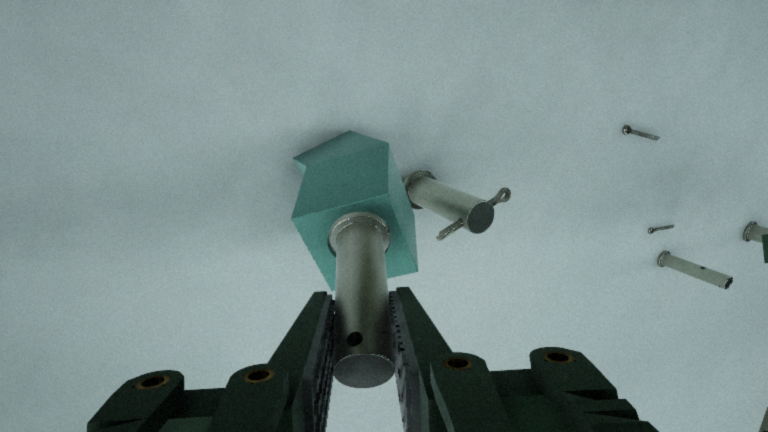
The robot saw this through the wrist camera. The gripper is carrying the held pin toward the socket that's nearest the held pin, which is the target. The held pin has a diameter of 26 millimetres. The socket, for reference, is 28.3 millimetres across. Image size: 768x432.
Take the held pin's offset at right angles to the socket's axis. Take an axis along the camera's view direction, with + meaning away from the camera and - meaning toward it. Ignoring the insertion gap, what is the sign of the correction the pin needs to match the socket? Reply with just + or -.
+
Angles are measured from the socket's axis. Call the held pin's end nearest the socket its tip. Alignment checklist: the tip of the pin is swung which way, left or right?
left
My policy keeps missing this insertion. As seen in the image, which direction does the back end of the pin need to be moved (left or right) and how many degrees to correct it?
Left, 4 degrees
